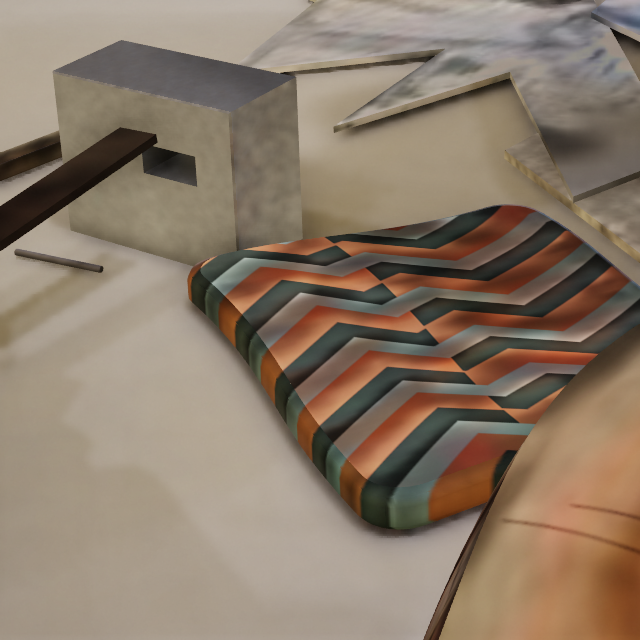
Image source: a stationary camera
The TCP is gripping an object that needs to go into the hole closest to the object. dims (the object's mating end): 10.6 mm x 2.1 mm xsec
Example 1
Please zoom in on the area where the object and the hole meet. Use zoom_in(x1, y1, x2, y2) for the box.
zoom_in(0, 30, 200, 230)
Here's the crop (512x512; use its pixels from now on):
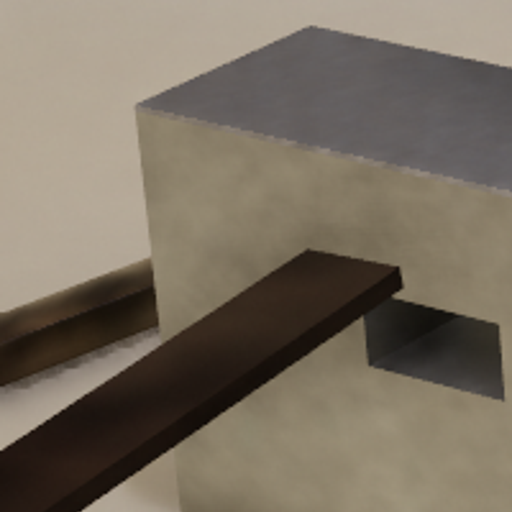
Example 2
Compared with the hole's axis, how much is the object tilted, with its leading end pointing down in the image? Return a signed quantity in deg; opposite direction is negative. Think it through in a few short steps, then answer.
Leading end at [357, 266]
30 mm back along its center line: [133, 419]
If it were straight, that would be at [130, 384]
The difference has a component of 32.1 px down in the image
At about 11.92 px/mm, that's 32.1 / 11.92 = 2.7 mm
Its tail end leans asin(2.7 / 30) = 5° that way, so its leading end points up in the image
So: -5
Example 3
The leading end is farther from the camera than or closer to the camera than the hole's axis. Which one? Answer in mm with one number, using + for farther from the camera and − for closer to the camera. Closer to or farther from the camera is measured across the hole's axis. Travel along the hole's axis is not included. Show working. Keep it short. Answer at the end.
Leading end at [357, 266], hole at [432, 345]
Gap along the axis ≈ 6.8 mm
Pushed straight in, it lands at [405, 241]
Its miss has a component of 25.3 px closer to the camera
Scale that way ≈ 7.71 px/mm
Offset = 25.3 / 7.71 = 3.3 mm
So: -3.3
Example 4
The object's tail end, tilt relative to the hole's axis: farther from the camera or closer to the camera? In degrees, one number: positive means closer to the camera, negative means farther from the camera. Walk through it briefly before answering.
If it were straight, the object would be seen about 46° from end-on
It's seen about 50° from end-on
Its tail end leans 50 - 46 = 4° farther from the camera, so its leading end points closer to the camera
So: -4
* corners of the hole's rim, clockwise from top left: [361, 289], [499, 324], [504, 401], [367, 365]
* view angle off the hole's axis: 46 deg
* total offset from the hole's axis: 10.0 mm
